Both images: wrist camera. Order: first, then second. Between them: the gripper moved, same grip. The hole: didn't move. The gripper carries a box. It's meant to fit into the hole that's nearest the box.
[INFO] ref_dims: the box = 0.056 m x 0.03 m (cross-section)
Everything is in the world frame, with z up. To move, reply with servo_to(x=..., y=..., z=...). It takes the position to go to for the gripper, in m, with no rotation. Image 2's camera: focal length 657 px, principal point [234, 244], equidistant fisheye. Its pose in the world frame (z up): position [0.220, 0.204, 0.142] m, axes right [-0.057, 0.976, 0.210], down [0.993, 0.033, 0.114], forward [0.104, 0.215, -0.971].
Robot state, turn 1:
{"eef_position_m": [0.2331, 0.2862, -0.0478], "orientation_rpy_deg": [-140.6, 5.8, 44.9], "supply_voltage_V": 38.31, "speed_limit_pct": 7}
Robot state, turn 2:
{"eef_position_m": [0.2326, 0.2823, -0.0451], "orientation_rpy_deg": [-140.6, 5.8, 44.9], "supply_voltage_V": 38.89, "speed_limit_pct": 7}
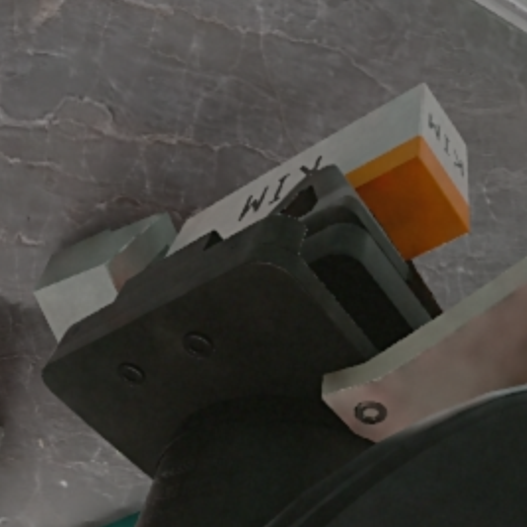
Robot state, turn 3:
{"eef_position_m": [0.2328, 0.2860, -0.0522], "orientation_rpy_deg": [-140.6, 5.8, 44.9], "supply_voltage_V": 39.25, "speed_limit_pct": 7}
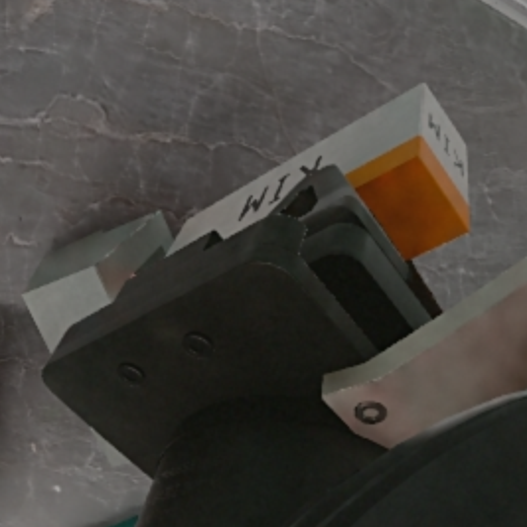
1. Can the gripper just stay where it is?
servo_to(x=0.2328, y=0.2860, z=-0.0522)
